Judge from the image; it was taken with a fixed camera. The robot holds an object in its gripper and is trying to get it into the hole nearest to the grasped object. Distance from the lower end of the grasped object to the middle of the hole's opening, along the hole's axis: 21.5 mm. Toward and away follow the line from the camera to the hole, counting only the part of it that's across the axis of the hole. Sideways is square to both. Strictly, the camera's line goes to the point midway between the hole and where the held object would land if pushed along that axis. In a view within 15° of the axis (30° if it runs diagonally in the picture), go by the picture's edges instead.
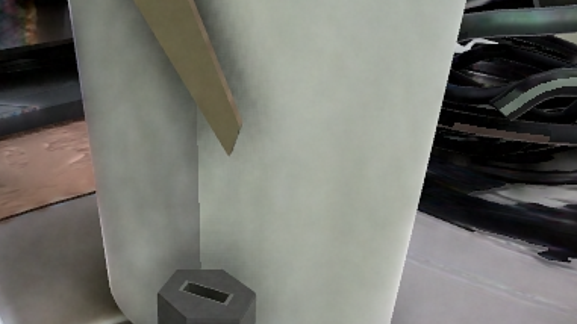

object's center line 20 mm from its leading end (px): x=182, y=36
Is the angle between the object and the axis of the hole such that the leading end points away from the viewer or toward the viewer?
toward
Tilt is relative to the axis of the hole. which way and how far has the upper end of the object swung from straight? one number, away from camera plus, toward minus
+7°
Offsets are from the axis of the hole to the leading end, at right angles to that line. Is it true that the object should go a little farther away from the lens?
No
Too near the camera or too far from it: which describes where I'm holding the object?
Too far from it.
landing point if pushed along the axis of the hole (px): x=231, y=271
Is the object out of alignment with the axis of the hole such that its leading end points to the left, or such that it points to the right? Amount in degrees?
right, 22°
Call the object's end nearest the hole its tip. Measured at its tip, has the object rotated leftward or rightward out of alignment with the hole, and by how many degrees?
Rightward, 22°
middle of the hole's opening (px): x=205, y=292
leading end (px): x=233, y=153
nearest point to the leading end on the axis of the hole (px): x=205, y=170
